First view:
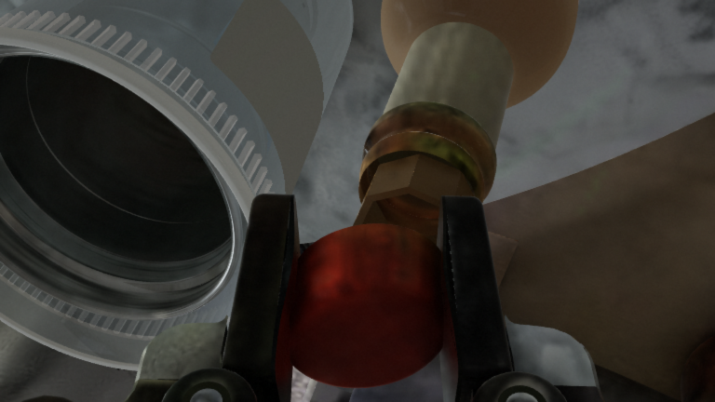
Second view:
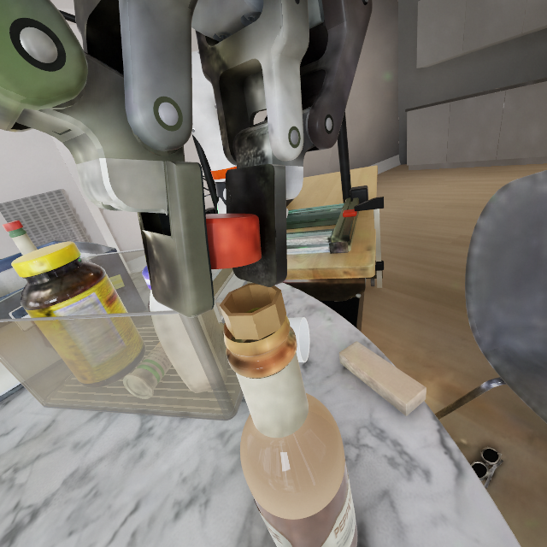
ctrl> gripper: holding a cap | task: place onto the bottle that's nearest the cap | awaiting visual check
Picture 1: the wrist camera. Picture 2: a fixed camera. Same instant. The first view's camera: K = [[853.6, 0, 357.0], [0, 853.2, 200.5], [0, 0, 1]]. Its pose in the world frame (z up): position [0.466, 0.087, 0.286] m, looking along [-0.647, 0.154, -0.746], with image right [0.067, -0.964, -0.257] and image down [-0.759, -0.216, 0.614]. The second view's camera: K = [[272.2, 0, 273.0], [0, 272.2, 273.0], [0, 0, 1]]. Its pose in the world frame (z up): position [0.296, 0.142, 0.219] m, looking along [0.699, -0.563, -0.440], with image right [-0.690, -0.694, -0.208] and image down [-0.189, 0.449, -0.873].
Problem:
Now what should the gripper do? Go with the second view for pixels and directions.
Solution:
Swing the cap's back end 13 degrees left and 9 degrees closer to the camera, pivoting on its leading end. Shift the cap 4.8 mm right. Then guide it straight on.
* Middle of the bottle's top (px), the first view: (410, 233)
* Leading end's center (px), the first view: (367, 278)
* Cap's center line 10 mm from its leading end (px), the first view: (369, 324)
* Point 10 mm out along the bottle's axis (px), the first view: (397, 271)
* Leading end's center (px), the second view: (222, 259)
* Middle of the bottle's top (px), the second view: (250, 297)
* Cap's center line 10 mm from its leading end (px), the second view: (220, 226)
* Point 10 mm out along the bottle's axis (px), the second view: (242, 271)
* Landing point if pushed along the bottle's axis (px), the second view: (236, 301)
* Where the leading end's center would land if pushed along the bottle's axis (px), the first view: (390, 217)
